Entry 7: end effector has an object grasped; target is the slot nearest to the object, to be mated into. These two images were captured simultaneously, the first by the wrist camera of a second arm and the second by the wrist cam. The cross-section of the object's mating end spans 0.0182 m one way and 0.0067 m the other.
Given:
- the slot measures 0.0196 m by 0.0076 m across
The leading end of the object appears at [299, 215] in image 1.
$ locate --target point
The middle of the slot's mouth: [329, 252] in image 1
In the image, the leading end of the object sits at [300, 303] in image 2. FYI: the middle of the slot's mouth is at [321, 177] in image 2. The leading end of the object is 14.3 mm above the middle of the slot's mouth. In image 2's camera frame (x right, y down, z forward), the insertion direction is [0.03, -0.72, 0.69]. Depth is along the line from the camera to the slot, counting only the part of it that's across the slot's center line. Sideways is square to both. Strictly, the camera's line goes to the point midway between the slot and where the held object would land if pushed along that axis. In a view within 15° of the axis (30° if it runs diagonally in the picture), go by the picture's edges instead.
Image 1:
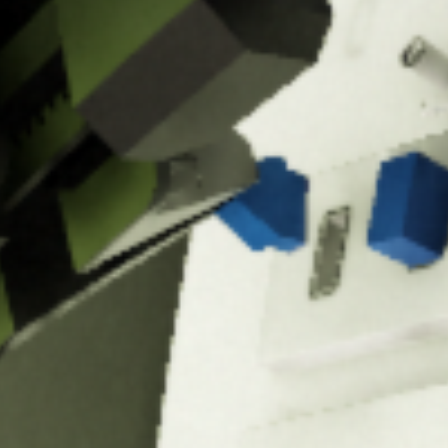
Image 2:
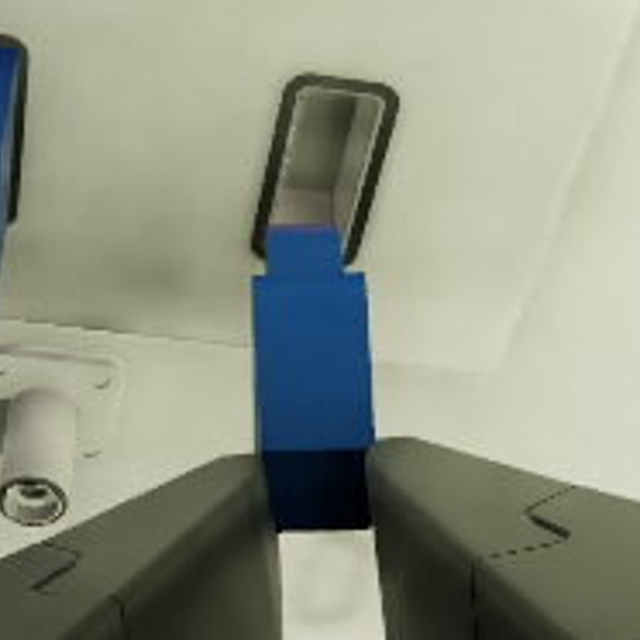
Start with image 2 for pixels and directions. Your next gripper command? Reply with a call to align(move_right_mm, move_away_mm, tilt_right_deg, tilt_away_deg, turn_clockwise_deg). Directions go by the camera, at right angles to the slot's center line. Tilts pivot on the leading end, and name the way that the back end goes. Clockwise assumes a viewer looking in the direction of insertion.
align(2.7, -4.0, -2, 4, 10)

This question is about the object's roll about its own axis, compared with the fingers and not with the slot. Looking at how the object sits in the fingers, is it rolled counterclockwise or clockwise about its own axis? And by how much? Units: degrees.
7 deg clockwise
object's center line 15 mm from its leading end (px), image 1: [256, 199]
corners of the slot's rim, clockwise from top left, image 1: [326, 218], [346, 212], [333, 287], [313, 292]
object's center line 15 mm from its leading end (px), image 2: [309, 406]
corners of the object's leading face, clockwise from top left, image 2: [265, 225], [338, 222], [333, 375], [265, 377]
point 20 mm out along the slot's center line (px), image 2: [329, 310]
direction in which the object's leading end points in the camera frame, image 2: [0.00, -0.67, 0.74]
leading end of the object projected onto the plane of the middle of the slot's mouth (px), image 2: [296, 210]
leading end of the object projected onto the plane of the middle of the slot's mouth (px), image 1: [336, 234]
